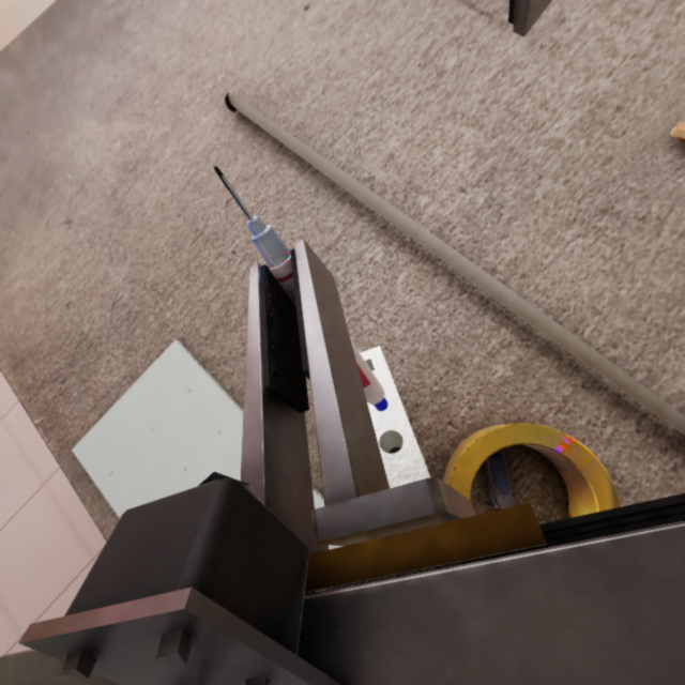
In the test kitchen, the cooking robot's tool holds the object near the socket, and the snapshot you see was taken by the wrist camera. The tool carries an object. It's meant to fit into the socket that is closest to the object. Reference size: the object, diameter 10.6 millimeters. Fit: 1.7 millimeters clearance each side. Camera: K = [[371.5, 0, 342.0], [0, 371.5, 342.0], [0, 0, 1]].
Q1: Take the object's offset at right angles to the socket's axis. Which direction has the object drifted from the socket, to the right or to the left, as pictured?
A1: It has drifted to the right.

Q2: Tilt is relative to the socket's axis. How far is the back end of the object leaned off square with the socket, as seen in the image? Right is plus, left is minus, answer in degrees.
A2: -10°

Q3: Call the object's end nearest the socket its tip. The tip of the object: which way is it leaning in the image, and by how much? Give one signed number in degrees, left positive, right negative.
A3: -10°

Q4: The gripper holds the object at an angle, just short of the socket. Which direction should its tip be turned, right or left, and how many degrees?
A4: Left, 10 degrees

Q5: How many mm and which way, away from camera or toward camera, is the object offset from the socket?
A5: 2 mm away from the camera.

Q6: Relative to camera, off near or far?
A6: Far

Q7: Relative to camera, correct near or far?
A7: Near

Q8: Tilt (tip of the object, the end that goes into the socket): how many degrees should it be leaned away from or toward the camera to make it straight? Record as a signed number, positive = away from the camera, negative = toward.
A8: 16°
